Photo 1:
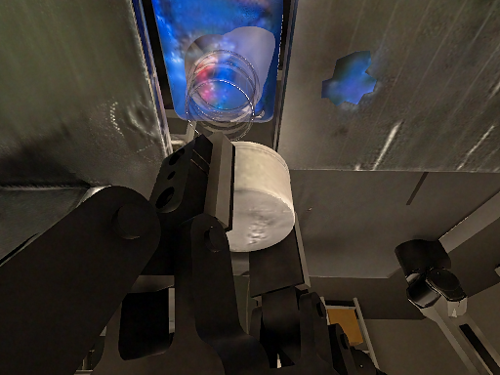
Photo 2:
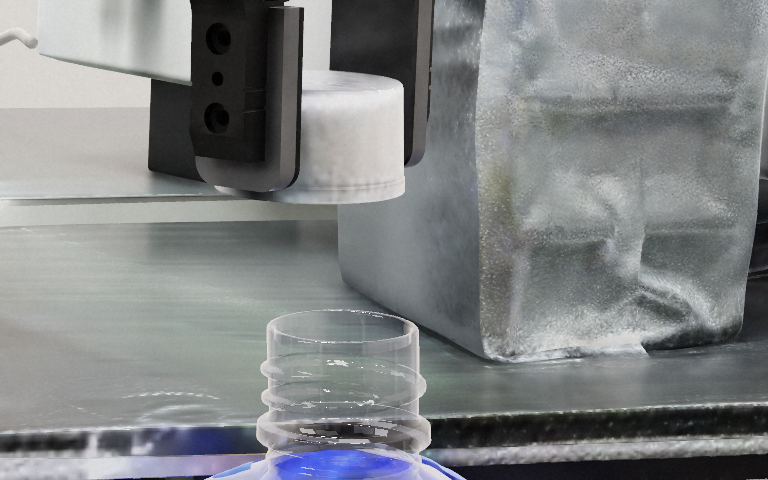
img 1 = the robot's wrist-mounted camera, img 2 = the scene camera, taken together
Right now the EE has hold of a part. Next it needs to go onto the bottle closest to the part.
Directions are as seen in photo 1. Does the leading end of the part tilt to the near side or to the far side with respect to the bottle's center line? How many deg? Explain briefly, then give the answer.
If it were straight, the part would be seen about 45° from end-on
It's seen about 45° from end-on
Its rear end leans 45 - 45 = 0°
Final answer: 0°
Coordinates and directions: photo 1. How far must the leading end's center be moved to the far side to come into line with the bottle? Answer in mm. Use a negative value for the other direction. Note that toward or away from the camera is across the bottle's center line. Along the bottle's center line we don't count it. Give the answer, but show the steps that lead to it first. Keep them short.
Photo 1: leading end at x=240, y=180, bottle at x=220, y=114
Photo 2: leading end at x=309, y=188, bottle at x=343, y=325
Let g be the gap along the axis, d the offset away from photo 1's camera, and s the offset to the right in photo 1
s ≈ 10.2 mm
In photo 1 it looks 25.4 mm out along the axis: 0.51 g + 0.86 d - 0.07 s = 25.4
In photo 2 it looks 28.7 mm out along the axis: 0.98 g - 0.05 d - 0.2 s = 28.7
Solving: g = 31.9 mm, d = 11.4 mm
Final answer: -11.4
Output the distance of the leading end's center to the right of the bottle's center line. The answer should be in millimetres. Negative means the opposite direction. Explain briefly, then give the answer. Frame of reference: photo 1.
Leading end at x=240, y=180, bottle at x=220, y=114
Gap along the axis ≈ 32.2 mm
Pushed straight on, it lands at x=240, y=135
Its miss has a component of 20.6 px right
Scale that way ≈ 2.03 px/mm
Offset = 20.6 / 2.03 = 10.1 mm
Final answer: +10.1
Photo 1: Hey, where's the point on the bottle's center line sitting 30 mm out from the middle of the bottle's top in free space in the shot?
x=216, y=154
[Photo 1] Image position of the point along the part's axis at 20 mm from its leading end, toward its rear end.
x=241, y=218
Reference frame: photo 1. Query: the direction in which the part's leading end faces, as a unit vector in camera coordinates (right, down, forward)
[-0.03, -0.73, 0.68]
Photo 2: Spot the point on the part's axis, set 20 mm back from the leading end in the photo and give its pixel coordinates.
x=311, y=95
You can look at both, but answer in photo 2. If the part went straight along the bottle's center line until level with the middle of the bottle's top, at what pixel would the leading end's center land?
x=304, y=336
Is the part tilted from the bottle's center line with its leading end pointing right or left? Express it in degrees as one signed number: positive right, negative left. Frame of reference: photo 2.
+1
